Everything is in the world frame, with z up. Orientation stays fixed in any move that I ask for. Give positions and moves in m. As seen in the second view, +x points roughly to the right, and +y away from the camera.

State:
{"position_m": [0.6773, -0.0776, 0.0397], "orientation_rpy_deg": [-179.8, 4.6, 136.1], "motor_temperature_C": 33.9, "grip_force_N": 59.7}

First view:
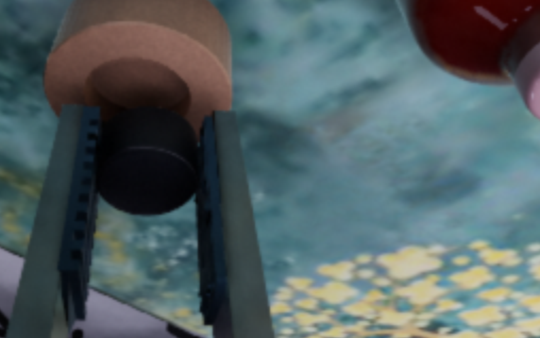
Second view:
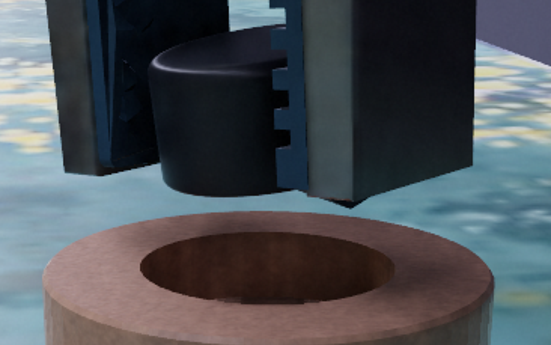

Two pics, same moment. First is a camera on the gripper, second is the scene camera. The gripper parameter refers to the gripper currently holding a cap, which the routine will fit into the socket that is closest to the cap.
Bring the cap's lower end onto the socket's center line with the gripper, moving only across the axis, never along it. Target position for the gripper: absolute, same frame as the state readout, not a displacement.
[0.6762, -0.0850, 0.0397]

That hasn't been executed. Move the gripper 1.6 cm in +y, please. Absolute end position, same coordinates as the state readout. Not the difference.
[0.6773, -0.0616, 0.0397]
